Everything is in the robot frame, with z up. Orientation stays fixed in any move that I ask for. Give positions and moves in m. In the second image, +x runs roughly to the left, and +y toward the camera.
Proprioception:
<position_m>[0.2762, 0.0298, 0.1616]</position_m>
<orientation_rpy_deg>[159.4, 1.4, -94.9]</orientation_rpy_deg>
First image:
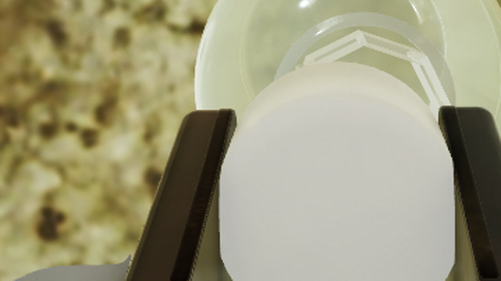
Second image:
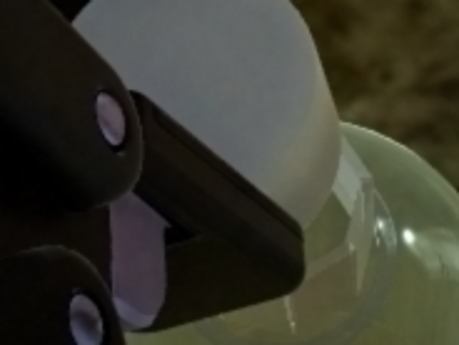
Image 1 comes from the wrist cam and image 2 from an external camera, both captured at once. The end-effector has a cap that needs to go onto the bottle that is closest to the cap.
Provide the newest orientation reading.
[159.4, 1.4, -94.9]
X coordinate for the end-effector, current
0.2762 m
